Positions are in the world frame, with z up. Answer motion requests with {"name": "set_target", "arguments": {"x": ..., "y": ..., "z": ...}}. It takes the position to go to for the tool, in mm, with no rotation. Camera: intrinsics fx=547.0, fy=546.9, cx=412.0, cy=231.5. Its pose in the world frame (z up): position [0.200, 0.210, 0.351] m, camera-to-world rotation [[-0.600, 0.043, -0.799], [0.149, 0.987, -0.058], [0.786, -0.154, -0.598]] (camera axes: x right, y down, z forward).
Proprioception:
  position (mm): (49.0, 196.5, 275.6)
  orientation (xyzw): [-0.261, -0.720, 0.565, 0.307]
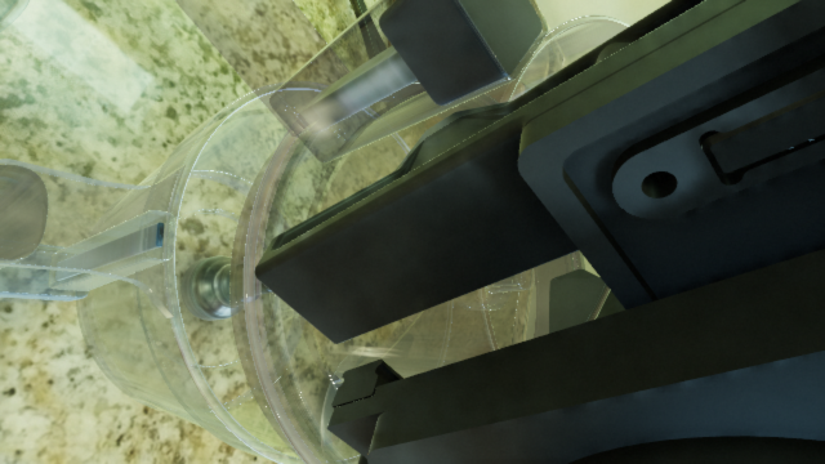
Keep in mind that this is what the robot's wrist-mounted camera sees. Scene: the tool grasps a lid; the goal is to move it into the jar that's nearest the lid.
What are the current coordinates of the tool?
(49.0, 196.5, 275.6)
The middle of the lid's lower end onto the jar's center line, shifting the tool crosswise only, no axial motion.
{"name": "set_target", "arguments": {"x": 47.9, "y": 181.9, "z": 275.6}}
